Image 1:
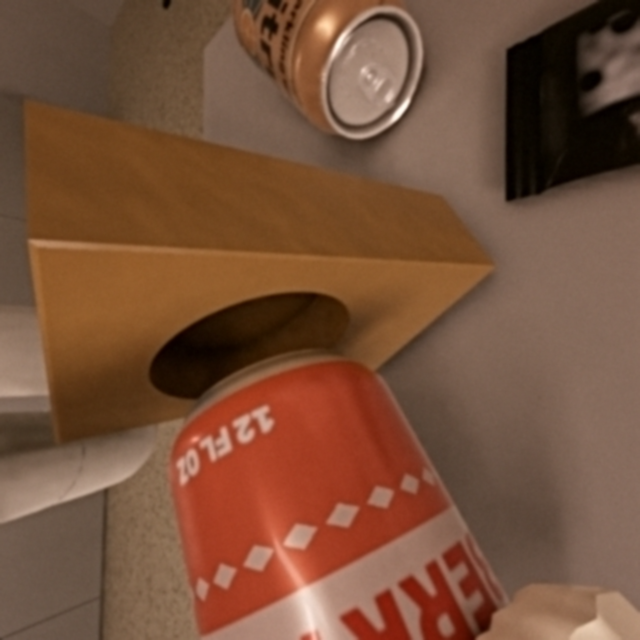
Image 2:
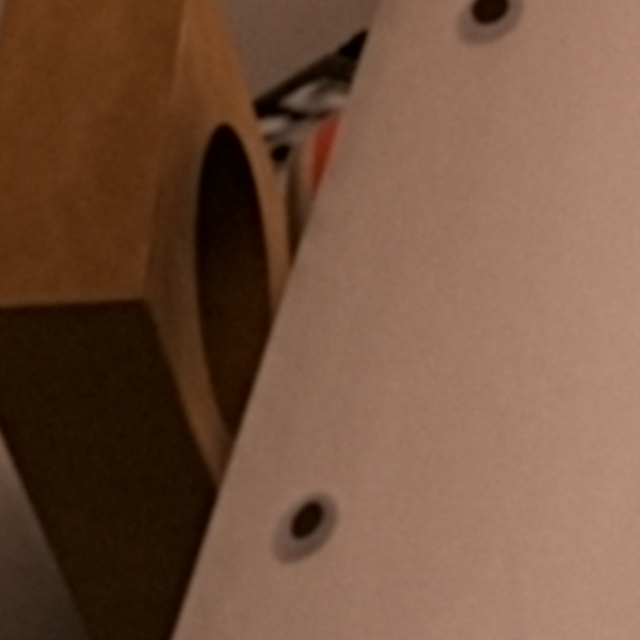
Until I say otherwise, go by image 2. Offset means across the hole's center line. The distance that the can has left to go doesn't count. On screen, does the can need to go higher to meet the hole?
No
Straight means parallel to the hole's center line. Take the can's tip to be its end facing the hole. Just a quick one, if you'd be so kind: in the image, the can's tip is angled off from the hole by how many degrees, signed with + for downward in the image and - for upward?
+4°
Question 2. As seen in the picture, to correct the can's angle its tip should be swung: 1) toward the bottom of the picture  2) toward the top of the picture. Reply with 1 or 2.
2
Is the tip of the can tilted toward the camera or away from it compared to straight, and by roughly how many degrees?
Toward the camera, 2°
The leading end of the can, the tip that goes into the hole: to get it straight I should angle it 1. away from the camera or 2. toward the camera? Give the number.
1
